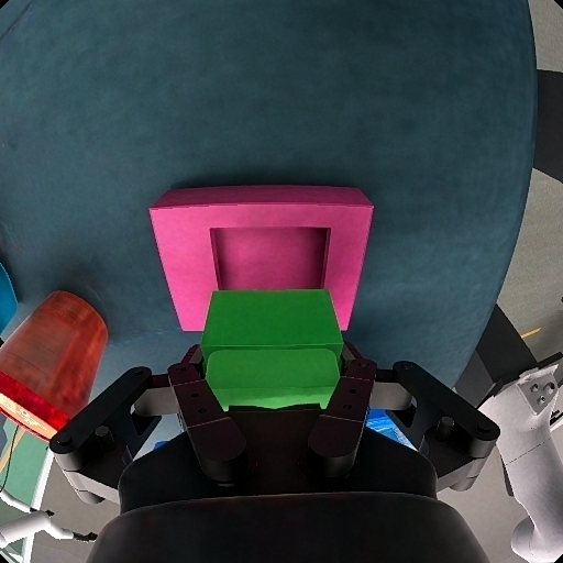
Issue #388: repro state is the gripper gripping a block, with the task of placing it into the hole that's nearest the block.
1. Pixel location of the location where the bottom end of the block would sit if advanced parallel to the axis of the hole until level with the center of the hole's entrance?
(271,303)
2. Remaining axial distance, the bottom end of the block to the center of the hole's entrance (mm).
24.0 mm
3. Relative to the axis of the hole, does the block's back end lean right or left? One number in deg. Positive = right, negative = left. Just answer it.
1
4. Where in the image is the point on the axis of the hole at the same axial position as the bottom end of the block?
(270,302)
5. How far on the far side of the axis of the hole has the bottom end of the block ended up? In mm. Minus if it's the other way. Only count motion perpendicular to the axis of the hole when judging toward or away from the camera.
21.7
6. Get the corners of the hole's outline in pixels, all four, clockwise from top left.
(209,228), (331,227), (319,315), (222,316)
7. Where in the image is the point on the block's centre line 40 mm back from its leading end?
(272,388)
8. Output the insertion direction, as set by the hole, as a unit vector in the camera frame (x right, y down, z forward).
[-0.02, -0.60, 0.80]
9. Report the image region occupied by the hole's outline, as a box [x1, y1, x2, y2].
[209, 227, 331, 316]
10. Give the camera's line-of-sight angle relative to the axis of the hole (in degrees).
36 deg
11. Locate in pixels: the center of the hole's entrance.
(270,276)
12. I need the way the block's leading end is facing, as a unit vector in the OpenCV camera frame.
[-0.04, -0.61, 0.79]
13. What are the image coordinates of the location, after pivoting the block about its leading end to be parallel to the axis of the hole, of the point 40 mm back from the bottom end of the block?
(271,388)
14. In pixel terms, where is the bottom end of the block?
(271,330)
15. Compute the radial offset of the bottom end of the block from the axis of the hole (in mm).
21.8 mm
